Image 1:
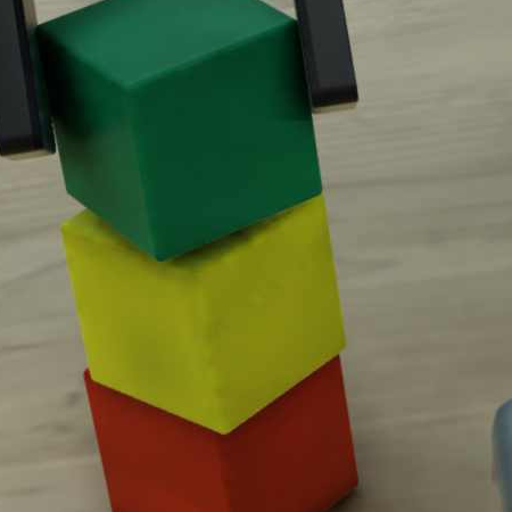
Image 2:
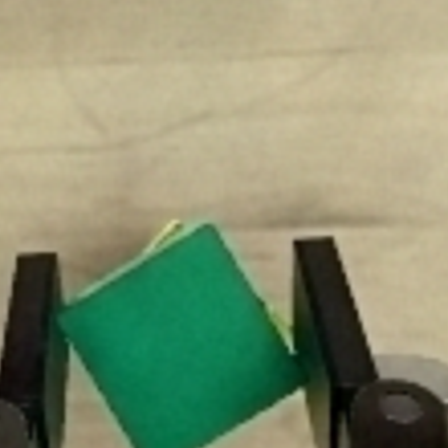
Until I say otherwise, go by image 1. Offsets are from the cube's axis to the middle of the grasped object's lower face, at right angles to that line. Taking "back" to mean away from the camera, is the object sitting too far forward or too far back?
too far forward
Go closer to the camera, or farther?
Farther.
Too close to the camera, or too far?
Too close.
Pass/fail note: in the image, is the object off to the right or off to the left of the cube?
Off to the right
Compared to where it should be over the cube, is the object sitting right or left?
right
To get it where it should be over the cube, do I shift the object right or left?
left
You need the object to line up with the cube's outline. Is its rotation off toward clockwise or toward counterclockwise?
It's off toward clockwise.
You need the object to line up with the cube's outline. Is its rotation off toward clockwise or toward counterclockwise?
It's off toward clockwise.
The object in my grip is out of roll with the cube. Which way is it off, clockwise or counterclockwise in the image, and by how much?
Clockwise, by 16°.
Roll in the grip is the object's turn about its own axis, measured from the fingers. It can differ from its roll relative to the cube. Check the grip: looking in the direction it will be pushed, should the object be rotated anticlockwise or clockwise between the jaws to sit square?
It should be rotated clockwise between the jaws.
